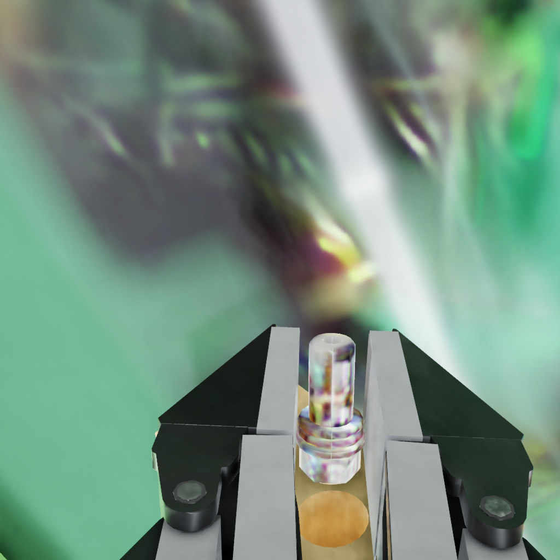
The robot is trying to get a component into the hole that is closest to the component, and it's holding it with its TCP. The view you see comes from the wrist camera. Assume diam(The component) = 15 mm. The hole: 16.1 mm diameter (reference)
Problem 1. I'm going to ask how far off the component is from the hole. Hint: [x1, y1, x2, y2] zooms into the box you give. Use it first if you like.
[170, 220, 510, 560]
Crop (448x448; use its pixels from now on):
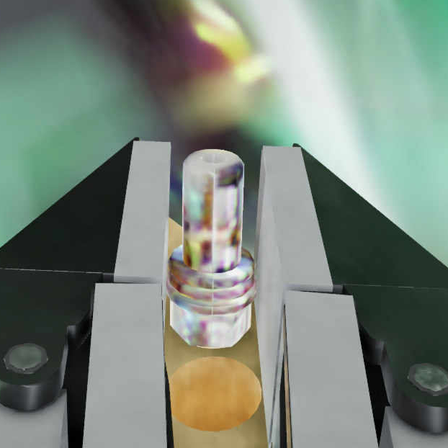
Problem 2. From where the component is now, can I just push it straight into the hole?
No. Swing the component's back end 5° left and 10° towards the camera, pivoting on its leading end. Shift the component 5 mm towards the camera. Then push it straight in.
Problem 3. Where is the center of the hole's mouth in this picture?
(213, 392)
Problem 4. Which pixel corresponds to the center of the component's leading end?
(210, 329)
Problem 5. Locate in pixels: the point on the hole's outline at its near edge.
(216, 431)
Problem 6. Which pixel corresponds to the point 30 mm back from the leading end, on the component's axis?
(213, 164)
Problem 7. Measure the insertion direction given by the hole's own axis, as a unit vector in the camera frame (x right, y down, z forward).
[0.10, 0.89, 0.45]
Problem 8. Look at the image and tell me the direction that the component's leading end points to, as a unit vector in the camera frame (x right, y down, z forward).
[0.00, 0.96, 0.29]
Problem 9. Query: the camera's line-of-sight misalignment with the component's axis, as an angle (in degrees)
57°
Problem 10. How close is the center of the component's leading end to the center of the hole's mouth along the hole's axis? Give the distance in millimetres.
9 mm
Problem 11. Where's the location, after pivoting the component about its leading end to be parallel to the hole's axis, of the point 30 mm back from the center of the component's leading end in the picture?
(197, 181)
